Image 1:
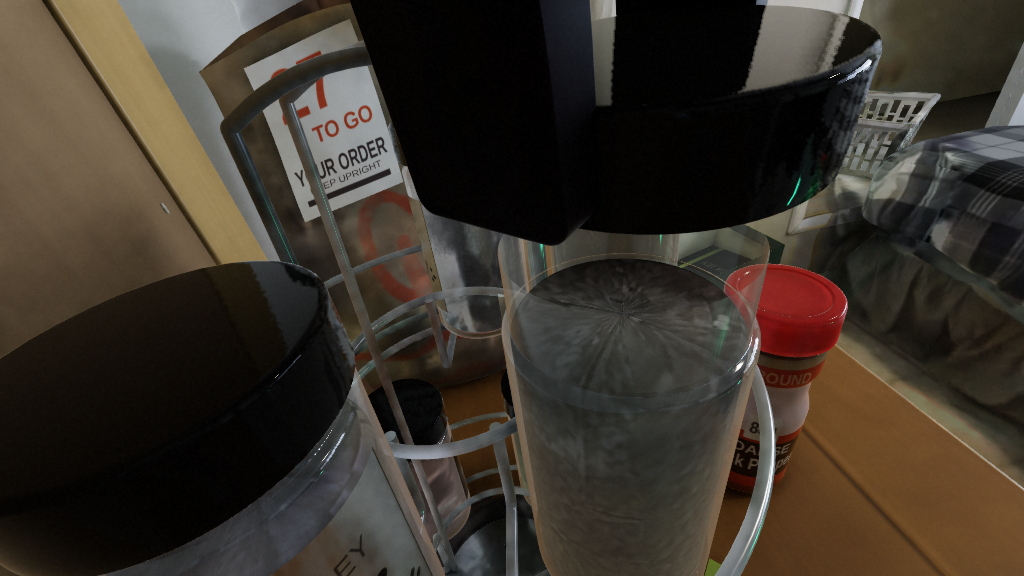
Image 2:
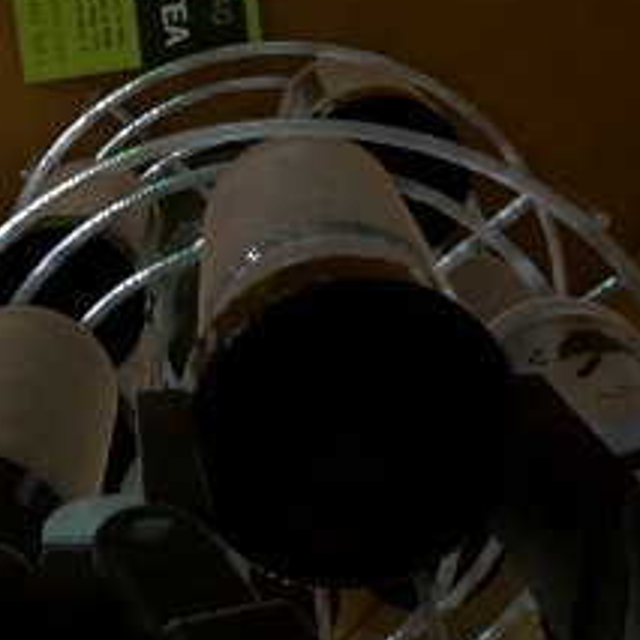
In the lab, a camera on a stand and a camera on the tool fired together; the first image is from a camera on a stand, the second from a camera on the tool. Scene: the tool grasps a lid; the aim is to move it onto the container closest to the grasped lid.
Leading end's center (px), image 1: (646, 145)
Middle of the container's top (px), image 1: (622, 310)
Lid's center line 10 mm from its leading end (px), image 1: (650, 66)
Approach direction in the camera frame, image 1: [0.12, 0.83, 0.55]
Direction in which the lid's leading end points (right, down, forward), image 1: [0.14, 0.76, 0.63]
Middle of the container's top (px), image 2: (329, 351)
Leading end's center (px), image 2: (336, 409)
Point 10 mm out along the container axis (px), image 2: (334, 375)
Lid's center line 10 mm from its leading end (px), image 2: (350, 436)
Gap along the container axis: 28.3 mm
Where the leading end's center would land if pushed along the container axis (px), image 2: (321, 338)
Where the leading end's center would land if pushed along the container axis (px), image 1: (638, 310)
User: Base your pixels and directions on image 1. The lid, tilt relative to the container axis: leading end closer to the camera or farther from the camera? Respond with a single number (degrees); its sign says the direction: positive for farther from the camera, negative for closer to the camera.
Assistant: 6.5
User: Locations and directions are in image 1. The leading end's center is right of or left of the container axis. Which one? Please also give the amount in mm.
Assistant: 2.7 mm right
